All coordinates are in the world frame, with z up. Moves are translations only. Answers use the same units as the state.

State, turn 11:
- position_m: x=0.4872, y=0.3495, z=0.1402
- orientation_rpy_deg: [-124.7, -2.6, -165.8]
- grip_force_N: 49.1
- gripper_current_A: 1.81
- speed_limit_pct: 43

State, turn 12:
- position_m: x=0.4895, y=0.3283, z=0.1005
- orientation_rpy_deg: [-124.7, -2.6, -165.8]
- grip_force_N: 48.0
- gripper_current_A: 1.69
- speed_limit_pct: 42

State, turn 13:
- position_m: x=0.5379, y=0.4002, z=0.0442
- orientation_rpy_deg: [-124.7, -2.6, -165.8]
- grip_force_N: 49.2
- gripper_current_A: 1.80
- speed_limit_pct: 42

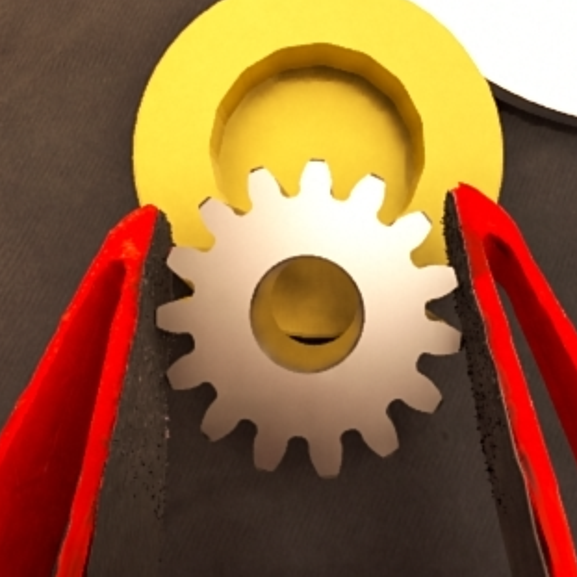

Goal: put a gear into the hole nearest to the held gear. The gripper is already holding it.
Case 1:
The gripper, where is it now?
x=0.5379, y=0.4002, z=0.0442
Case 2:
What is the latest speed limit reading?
42%
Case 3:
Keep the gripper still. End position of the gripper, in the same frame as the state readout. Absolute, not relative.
x=0.5379, y=0.4002, z=0.0442
